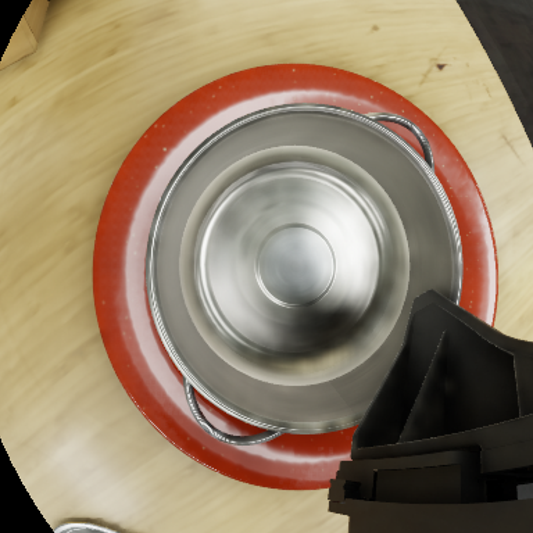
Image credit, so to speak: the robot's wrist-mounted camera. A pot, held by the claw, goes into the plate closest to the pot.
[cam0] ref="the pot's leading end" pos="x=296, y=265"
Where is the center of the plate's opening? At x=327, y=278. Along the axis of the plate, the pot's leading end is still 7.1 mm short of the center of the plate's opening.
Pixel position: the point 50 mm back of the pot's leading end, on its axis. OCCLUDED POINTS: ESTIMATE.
x=317, y=271
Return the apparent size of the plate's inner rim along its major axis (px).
413 px
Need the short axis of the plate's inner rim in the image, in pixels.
389 px
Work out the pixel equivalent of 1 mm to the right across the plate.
1.8
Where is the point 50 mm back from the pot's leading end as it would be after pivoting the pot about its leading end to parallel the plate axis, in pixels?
x=322, y=260
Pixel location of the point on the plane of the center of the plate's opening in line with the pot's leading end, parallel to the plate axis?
x=293, y=266
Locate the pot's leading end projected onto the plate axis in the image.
x=331, y=277
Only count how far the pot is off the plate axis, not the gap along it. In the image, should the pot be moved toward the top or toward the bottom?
Bottom
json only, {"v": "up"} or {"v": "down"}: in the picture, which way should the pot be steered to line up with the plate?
{"v": "down"}
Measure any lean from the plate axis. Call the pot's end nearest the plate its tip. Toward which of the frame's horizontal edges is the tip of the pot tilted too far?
Toward the top edge
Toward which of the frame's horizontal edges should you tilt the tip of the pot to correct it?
Toward the bottom edge
